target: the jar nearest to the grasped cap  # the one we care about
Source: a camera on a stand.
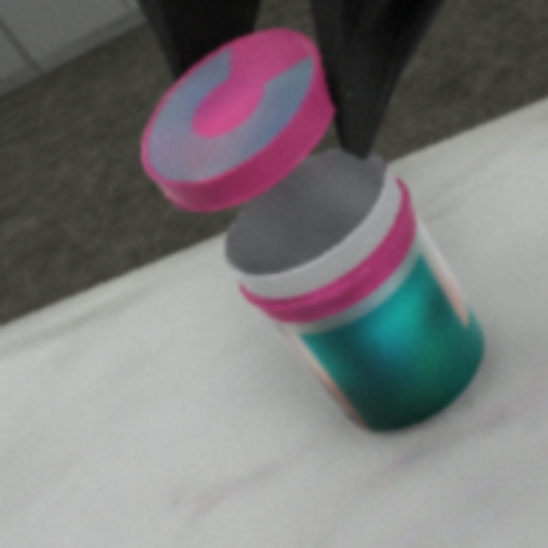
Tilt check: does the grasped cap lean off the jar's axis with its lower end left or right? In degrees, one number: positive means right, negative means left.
4
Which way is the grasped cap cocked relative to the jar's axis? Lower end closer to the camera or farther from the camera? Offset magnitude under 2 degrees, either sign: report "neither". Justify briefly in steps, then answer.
If it were straight, the grasped cap would be seen about 66° from end-on
It's seen about 57° from end-on
Its back end leans 66 - 57 = 9° closer to the camera, so its lower end points farther from the camera
Final answer: farther
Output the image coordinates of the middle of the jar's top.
(303, 209)
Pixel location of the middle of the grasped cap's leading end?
(246, 128)
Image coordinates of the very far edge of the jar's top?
(279, 173)
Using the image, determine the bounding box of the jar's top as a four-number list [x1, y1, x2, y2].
[224, 147, 388, 277]
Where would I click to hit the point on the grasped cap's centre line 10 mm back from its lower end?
(231, 109)
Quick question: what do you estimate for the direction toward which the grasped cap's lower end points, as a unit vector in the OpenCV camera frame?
[0.50, 0.63, 0.59]
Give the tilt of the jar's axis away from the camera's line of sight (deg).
60
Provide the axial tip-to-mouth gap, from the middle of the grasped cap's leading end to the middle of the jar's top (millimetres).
39.5
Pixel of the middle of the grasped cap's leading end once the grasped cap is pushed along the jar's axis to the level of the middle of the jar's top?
(301, 209)
